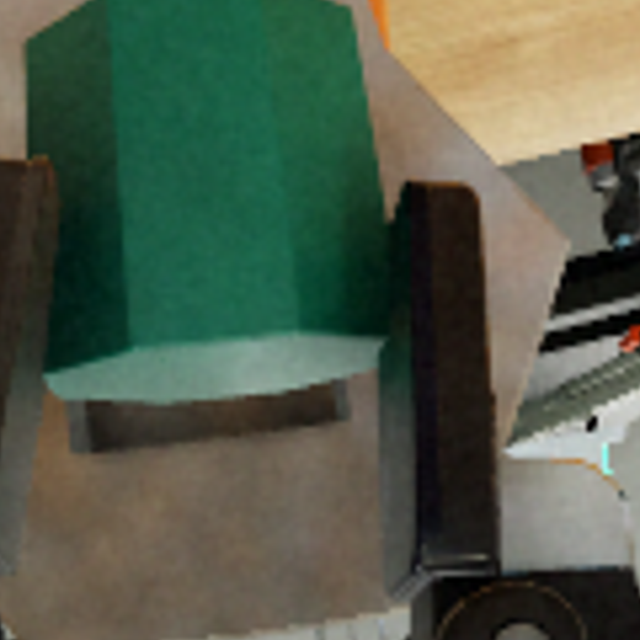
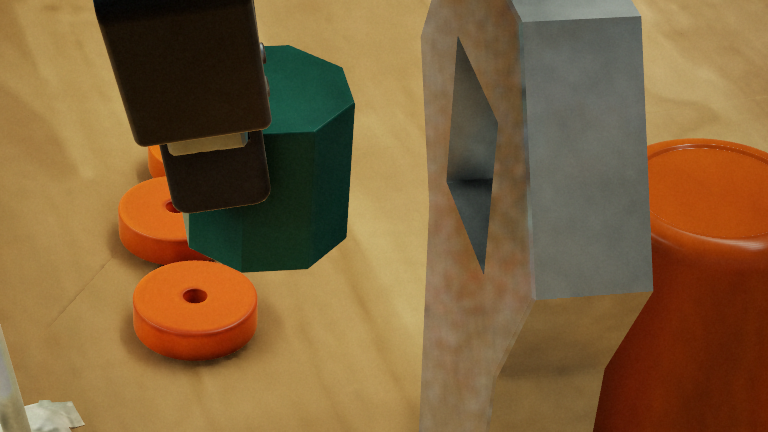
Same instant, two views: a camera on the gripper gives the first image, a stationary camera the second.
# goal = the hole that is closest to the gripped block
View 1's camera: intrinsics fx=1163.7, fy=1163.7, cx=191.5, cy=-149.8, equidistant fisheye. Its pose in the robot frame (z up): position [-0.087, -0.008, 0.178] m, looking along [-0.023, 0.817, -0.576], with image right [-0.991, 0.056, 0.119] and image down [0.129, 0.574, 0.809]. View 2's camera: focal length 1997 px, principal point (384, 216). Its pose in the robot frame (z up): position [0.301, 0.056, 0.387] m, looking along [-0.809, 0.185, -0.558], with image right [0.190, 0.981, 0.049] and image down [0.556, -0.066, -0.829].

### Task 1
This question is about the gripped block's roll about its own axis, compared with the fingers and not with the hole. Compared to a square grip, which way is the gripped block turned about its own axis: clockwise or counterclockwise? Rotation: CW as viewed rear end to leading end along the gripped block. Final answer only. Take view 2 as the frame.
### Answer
counterclockwise
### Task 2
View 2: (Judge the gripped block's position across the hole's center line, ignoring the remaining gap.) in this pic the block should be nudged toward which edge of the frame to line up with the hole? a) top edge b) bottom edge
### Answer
b
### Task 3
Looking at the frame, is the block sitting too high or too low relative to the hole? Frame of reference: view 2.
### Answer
Too high
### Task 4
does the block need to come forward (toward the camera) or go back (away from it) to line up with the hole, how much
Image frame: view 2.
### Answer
forward, 3 mm
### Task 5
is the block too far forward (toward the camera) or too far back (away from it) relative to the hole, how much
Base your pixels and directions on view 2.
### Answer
too far back, 3 mm
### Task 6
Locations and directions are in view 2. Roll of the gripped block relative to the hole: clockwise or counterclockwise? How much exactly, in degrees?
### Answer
clockwise, 2.1°
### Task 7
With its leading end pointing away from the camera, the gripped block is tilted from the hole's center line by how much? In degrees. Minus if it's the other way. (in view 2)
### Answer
0.3
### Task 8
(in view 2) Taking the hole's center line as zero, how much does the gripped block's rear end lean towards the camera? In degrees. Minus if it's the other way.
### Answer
0.3
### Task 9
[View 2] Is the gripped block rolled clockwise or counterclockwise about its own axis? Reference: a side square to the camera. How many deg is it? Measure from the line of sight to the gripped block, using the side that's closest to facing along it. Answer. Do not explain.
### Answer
clockwise, 34.5°
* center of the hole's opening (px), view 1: (193, 306)
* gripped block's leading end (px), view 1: (211, 249)
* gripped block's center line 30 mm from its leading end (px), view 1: (198, 174)
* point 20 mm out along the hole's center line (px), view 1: (184, 273)
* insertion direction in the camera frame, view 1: [0.06, 0.57, 0.82]
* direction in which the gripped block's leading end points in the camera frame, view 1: [0.06, 0.57, 0.82]
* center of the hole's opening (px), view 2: (470, 154)
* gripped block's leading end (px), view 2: (345, 153)
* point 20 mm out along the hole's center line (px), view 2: (387, 159)
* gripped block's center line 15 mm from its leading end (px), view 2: (281, 157)
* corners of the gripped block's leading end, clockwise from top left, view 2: (342, 63), (356, 105), (347, 242), (334, 197)
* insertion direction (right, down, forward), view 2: [0.98, -0.07, 0.18]
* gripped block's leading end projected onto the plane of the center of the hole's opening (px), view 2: (466, 146)
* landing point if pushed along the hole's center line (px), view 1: (219, 300)
